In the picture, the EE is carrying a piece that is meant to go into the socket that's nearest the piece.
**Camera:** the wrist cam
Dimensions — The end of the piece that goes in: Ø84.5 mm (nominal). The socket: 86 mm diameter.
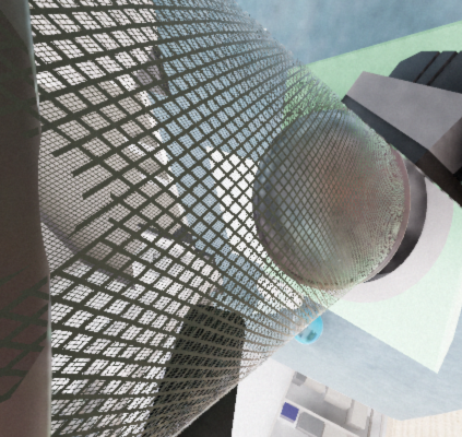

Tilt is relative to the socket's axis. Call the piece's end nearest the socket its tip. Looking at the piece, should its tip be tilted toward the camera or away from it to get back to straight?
toward
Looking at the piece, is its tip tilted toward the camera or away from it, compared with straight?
away
